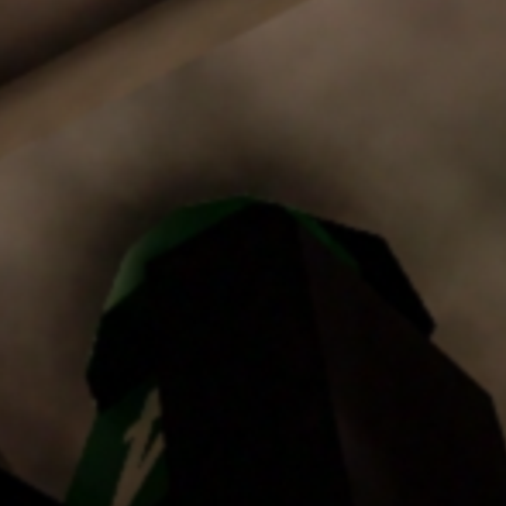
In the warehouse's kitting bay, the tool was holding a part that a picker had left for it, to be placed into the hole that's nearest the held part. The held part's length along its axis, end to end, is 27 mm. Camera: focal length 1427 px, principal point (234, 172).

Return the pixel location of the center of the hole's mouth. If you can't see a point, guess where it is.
(293, 329)
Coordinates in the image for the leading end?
(246, 294)
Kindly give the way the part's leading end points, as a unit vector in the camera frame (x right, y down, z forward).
[0.13, -0.42, 0.90]
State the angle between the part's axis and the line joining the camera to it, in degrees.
30
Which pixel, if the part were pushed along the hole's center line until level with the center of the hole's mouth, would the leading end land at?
(253, 269)
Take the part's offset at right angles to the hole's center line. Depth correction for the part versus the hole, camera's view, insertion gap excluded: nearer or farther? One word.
farther
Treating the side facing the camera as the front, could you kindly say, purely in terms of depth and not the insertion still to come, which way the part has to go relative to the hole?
Toward the back
